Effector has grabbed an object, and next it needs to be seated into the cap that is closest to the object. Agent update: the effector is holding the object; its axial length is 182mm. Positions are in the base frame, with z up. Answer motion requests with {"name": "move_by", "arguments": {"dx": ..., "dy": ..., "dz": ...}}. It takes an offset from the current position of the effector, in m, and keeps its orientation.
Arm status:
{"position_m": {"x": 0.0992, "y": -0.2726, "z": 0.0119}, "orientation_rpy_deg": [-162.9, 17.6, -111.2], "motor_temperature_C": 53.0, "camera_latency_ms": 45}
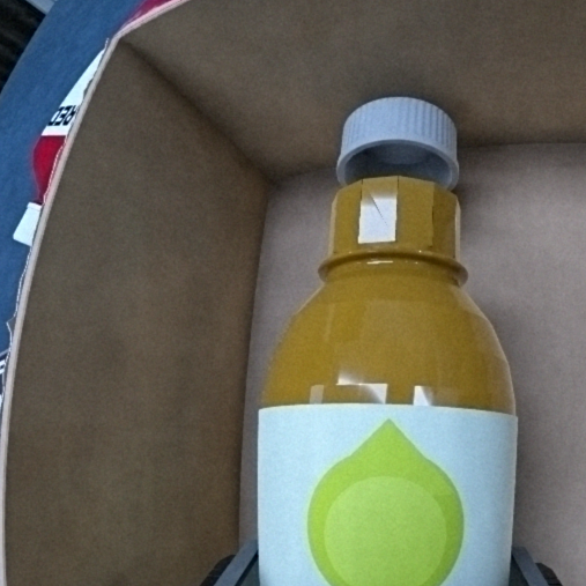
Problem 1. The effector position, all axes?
{"x": 0.0992, "y": -0.2726, "z": 0.0119}

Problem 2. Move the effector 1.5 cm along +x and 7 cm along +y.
{"name": "move_by", "arguments": {"dx": 0.0150, "dy": 0.0700, "dz": 0.0000}}
